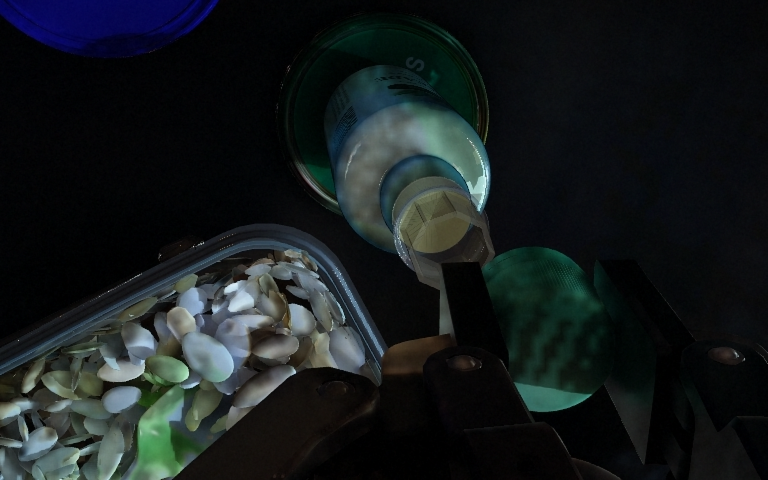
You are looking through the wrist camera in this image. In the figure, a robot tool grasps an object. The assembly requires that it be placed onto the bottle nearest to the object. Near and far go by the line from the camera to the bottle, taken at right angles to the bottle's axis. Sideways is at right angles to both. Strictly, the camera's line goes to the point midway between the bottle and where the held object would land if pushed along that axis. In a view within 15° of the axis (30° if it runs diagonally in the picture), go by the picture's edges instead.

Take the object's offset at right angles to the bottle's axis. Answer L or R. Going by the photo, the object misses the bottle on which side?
R
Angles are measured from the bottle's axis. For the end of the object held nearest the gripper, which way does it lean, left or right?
left
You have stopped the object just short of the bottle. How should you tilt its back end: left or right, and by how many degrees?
Right, 5°
